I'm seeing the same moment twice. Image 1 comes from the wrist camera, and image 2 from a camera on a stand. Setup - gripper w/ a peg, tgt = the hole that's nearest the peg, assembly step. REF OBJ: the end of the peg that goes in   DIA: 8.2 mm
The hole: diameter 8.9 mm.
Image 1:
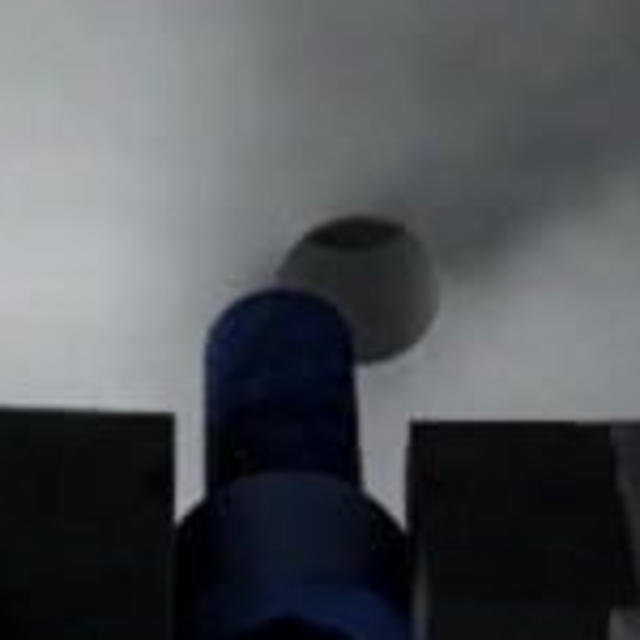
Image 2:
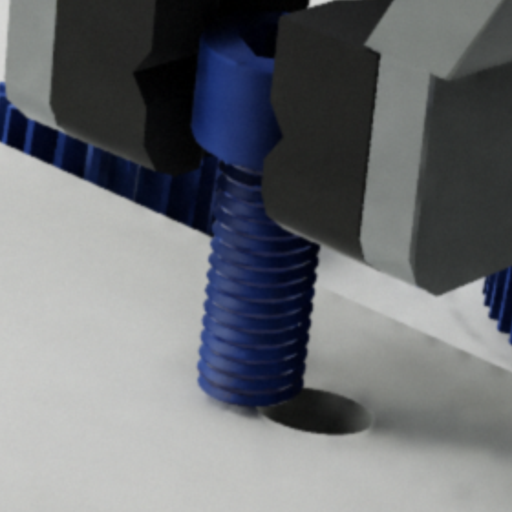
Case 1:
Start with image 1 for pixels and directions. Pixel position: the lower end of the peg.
(277, 345)
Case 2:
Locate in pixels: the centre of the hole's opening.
(359, 292)
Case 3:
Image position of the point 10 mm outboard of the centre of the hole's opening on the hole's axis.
(365, 379)
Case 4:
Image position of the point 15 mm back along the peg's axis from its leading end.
(284, 507)
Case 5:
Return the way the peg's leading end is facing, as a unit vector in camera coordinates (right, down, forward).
[0.06, -0.58, 0.81]
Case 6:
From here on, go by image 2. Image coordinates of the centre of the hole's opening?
(314, 409)
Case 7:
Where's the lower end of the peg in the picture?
(249, 383)
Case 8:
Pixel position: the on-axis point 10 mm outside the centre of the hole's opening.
(335, 289)
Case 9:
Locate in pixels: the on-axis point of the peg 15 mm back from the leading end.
(269, 206)
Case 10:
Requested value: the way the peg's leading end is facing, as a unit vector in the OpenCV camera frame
[-0.15, 0.89, 0.43]
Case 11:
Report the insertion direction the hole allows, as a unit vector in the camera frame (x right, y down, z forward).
[-0.20, 0.92, 0.34]
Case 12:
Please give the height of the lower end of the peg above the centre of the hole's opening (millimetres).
1.1
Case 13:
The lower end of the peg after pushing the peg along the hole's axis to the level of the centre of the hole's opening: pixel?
(247, 395)
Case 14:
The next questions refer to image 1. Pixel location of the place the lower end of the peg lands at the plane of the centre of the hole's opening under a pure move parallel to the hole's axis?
(277, 336)
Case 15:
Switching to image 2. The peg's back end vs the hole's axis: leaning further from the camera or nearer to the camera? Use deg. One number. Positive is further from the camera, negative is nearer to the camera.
-5
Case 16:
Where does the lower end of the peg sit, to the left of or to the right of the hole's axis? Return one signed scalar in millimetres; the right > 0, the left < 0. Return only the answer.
-5.2
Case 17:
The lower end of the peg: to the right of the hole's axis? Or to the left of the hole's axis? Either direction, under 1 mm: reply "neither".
Left
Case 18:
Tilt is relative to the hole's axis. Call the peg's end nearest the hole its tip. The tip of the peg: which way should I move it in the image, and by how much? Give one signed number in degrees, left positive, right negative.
3°
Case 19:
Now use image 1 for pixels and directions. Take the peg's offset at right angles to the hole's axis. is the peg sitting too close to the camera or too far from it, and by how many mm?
too far from the camera, 2.5 mm
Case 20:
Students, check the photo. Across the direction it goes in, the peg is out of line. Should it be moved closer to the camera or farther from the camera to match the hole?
Closer
